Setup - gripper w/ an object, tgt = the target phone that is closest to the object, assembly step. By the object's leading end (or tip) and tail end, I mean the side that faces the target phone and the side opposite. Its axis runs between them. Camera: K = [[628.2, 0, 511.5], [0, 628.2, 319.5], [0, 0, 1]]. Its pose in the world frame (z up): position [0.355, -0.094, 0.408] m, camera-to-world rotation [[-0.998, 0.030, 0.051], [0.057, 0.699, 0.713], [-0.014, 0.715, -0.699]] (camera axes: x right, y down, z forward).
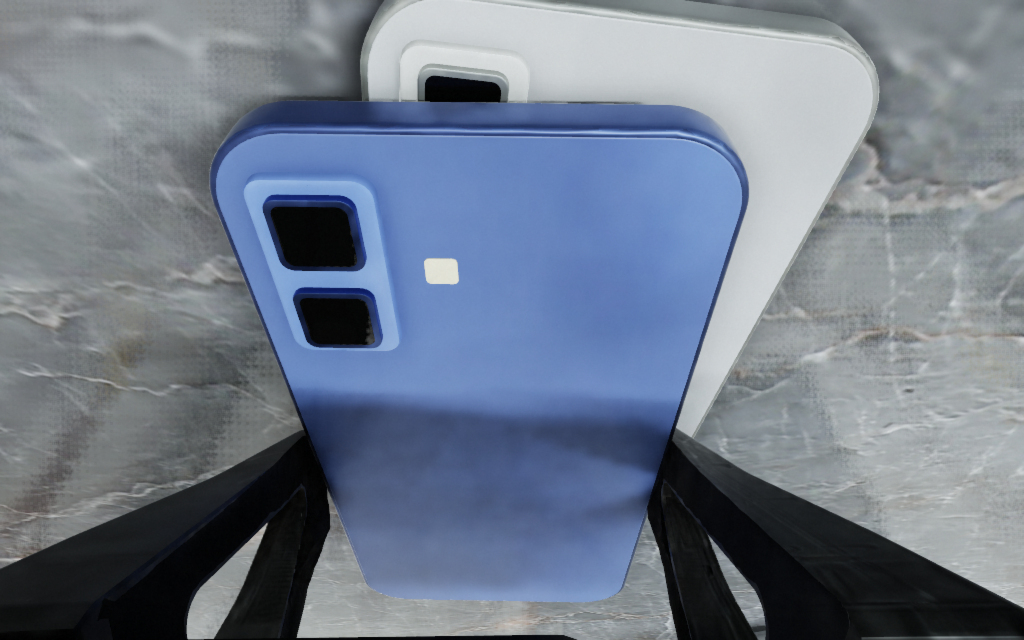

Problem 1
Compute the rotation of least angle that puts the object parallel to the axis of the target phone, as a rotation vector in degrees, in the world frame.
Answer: [0, 0, 0]

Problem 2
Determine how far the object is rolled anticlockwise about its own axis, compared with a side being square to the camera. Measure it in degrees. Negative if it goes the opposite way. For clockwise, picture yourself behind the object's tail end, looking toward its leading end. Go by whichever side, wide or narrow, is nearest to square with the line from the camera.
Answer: 2.8

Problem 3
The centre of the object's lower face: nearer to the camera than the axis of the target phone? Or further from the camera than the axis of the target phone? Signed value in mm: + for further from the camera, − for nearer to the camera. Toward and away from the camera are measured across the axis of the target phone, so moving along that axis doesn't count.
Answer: 9.1

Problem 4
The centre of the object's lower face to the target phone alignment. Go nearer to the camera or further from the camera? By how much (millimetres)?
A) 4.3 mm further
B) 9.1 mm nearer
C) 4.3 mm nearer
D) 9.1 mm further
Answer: B

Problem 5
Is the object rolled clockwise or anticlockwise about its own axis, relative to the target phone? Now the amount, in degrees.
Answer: 6.2° anticlockwise

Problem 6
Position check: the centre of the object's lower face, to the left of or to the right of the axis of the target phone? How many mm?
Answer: 12.8 mm left

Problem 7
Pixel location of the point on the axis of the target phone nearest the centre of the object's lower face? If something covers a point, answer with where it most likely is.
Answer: (552, 406)

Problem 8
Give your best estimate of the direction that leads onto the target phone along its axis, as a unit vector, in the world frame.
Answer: [0.00, 0.00, -1.00]

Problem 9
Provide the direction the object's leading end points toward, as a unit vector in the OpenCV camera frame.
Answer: [0.02, -0.71, 0.70]

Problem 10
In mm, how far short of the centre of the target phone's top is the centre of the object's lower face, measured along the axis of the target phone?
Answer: 5.8 mm

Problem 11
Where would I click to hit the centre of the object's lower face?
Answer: (490, 431)

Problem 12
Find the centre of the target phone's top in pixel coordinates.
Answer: (551, 383)

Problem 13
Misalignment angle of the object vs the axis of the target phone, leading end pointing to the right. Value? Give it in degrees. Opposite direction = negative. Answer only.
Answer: 0.1

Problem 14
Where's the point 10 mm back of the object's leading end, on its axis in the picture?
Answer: (488, 473)

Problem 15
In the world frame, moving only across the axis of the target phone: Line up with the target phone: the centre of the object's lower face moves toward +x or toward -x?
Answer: -x

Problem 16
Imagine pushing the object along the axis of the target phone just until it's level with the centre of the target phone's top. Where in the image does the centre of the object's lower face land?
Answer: (491, 409)

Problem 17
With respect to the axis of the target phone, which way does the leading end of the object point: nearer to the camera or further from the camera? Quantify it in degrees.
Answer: 0.4° further

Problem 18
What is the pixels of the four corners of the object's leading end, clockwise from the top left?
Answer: (200, 95), (759, 101), (617, 578), (374, 574)

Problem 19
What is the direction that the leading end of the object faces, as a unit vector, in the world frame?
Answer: [0.00, 0.01, -1.00]
